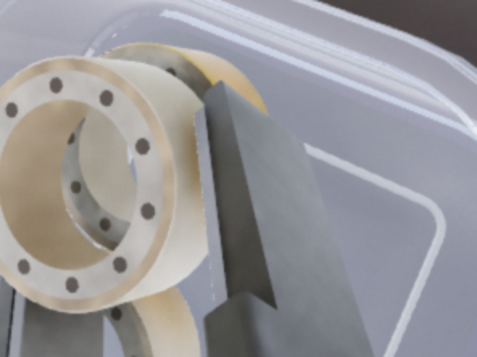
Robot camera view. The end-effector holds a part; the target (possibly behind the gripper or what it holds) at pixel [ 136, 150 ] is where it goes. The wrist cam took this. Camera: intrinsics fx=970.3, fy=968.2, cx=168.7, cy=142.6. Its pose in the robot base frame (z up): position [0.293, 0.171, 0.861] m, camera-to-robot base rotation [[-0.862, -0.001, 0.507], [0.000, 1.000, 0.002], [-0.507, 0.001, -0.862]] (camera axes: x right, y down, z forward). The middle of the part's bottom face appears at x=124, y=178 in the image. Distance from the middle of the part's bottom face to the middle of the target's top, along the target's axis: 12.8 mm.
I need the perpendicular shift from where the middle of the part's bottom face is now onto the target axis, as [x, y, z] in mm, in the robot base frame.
[5.6, -4.7, 0.0]
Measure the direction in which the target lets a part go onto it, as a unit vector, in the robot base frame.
[0.00, 0.00, -1.00]
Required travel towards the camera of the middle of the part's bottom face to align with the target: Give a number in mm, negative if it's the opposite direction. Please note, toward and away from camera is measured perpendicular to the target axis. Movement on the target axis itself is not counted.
-5.4
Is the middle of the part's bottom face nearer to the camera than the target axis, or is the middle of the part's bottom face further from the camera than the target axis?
nearer
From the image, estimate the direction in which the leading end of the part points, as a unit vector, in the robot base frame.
[0.01, -0.02, -1.00]
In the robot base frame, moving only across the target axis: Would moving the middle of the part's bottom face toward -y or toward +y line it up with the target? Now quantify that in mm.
4.7 mm -y
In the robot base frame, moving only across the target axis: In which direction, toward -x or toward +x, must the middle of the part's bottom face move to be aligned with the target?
+x
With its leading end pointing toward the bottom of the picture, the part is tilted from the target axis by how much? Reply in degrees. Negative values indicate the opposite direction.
-1
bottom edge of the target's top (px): x=140, y=260
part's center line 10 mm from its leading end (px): x=92, y=182
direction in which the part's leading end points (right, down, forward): [0.50, -0.02, 0.87]
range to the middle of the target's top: 18.3 cm
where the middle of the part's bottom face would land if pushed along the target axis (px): x=162, y=176
